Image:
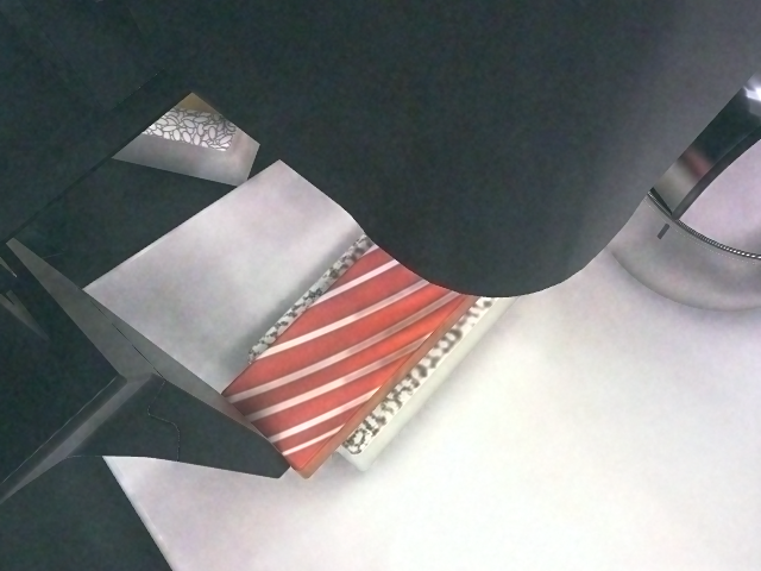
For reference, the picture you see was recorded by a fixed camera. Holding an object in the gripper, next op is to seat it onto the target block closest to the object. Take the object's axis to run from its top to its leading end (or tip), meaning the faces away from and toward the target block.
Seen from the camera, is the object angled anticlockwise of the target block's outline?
No
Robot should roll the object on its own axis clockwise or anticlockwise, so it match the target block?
anticlockwise
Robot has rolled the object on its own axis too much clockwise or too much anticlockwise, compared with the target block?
clockwise
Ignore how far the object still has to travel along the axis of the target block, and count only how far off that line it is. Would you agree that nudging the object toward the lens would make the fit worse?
Yes
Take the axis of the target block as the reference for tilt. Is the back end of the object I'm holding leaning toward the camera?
No.
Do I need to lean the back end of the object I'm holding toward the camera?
Yes.
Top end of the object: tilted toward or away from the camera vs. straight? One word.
away
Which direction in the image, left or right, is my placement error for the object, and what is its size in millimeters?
Left, 4.2 mm
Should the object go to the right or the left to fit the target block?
It should go to the right.
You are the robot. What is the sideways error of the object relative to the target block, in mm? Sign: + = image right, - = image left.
-4.2 mm
